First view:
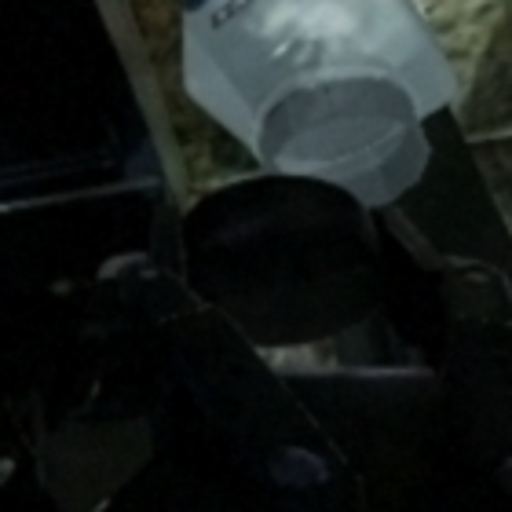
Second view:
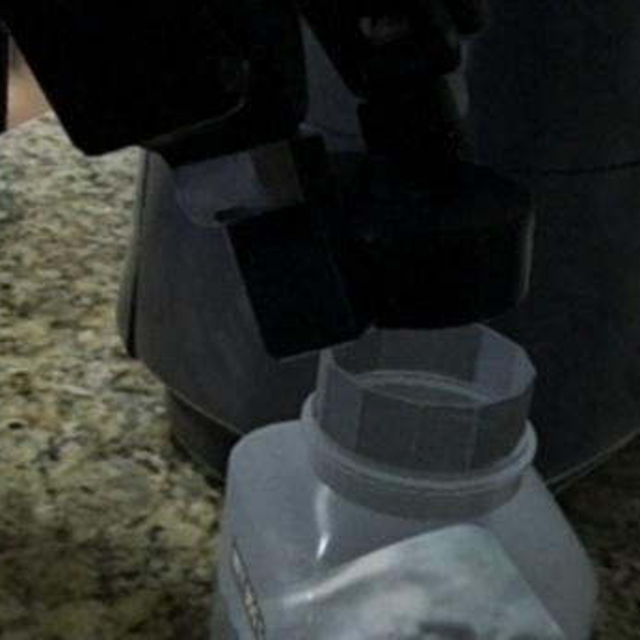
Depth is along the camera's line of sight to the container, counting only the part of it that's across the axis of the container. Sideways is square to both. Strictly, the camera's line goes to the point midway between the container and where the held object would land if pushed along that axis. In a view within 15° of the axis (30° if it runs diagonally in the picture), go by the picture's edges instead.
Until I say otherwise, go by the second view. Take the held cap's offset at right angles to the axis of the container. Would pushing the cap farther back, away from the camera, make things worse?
No

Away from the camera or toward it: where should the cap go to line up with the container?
Away from it

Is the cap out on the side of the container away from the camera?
No

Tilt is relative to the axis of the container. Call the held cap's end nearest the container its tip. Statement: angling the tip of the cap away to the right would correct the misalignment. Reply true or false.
false

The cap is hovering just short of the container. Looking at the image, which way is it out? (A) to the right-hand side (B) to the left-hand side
B
